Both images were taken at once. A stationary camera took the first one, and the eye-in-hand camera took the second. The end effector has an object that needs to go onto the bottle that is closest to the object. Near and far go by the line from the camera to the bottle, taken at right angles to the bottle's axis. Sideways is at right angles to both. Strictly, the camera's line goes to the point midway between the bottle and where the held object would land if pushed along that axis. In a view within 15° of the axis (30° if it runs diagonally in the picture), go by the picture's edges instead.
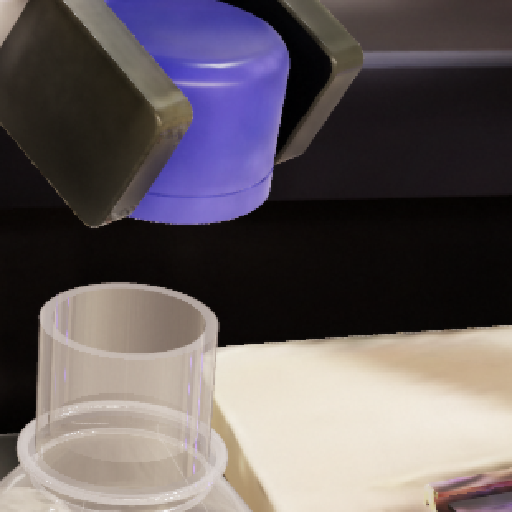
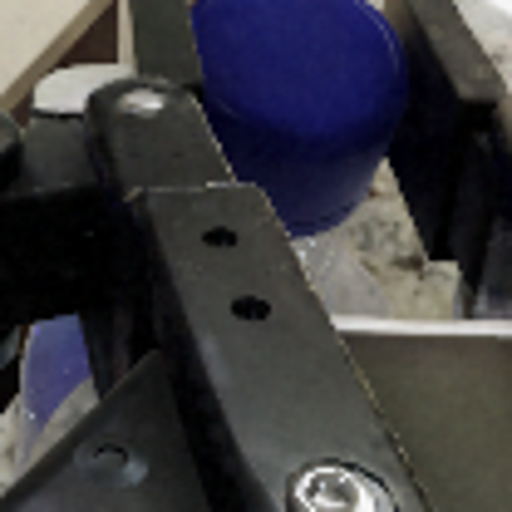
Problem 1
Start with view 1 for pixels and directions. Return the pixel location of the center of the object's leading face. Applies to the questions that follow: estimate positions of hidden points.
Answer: x=161, y=176
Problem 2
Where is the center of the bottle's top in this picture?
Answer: x=129, y=320
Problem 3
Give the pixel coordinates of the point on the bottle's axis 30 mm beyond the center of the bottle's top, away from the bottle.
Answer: x=140, y=119
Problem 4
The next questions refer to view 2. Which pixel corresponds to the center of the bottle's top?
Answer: x=266, y=224
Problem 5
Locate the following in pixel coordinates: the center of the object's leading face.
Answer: x=266, y=147
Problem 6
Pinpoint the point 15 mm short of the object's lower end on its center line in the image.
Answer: x=285, y=82
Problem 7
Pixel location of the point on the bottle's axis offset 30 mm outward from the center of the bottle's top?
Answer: x=305, y=123
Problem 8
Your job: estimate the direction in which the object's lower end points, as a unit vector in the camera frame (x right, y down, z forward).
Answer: [-0.05, 0.63, 0.78]
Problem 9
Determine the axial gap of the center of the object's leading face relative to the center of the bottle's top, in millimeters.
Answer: 21.1
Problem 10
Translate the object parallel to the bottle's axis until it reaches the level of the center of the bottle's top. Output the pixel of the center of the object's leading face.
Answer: x=243, y=216
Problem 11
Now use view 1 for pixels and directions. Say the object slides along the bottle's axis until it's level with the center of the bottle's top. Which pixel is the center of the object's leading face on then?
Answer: x=152, y=315
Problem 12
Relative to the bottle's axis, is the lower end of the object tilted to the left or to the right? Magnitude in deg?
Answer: 3° left
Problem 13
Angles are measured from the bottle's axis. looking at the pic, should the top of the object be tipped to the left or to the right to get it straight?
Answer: left
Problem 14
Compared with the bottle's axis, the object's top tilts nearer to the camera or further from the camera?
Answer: Nearer
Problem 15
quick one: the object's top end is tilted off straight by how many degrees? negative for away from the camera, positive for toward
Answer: +3°
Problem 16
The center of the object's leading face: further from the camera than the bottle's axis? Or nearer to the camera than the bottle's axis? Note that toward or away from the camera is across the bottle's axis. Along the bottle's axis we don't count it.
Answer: Further
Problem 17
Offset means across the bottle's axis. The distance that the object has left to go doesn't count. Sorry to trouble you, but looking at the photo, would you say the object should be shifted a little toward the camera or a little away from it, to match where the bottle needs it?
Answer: toward
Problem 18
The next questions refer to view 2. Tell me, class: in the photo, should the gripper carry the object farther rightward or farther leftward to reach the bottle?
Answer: It should carry it farther rightward.
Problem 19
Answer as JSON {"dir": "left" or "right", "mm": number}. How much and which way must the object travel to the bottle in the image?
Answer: {"dir": "right", "mm": 3.8}
